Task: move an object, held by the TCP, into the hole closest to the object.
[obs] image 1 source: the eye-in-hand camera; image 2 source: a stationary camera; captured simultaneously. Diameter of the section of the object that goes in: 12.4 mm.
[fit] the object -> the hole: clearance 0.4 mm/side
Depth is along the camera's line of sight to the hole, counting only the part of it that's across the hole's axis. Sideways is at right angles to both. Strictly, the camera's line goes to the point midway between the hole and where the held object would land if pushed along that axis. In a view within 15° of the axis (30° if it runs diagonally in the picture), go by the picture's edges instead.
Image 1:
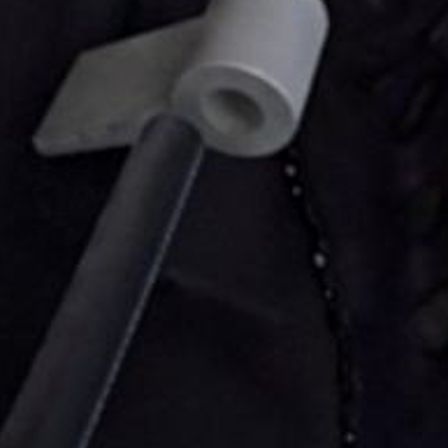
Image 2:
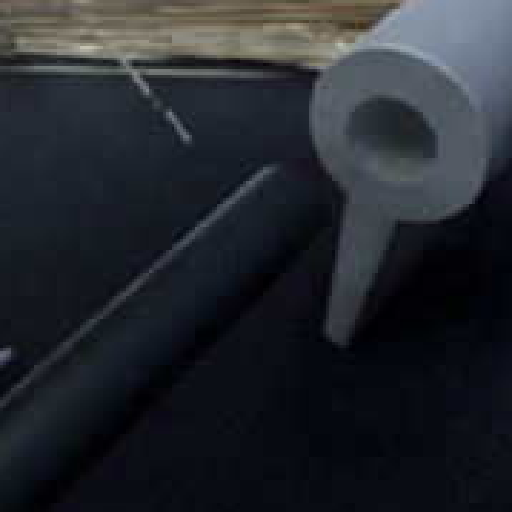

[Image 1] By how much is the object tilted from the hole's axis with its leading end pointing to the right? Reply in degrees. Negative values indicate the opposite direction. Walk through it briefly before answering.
Leading end at [173, 136]
50 mm back along its center line: [81, 350]
If it were straight, that would be at [79, 349]
The difference has a component of 2.3 px to the right
At about 6.17 px/mm, that's 2.3 / 6.17 = 0.4 mm
Its back end leans asin(0.4 / 50) = 0° that way
Answer: 0
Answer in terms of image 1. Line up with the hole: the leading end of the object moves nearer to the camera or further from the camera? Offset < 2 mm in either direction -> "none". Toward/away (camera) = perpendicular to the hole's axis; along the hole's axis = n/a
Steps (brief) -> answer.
Image 1: leading end at [173, 136], hole at [232, 112]
Image 2: leading end at [293, 203], hole at [389, 142]
Let g be the gap along the axis, d the offset away from image 1's camera, and s the offset to the right in image 1
s ≈ -8.9 mm
In image 1 it looks 8.3 mm out along the axis: 0.74 g + 0.67 d + 0.02 s = 8.3
In image 2 it looks -3.2 mm across the axis (down is positive): 0.94 d + 0.35 s = -3.2
Solving: g = 11.5 mm, d = -0.1 mm
Answer: none
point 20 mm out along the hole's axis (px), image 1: [204, 186]
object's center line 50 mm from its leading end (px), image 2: [5, 471]
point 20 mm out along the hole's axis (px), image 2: [296, 232]
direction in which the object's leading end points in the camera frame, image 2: [0.69, -0.62, 0.37]
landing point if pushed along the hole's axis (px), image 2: [341, 158]
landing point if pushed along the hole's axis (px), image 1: [191, 95]
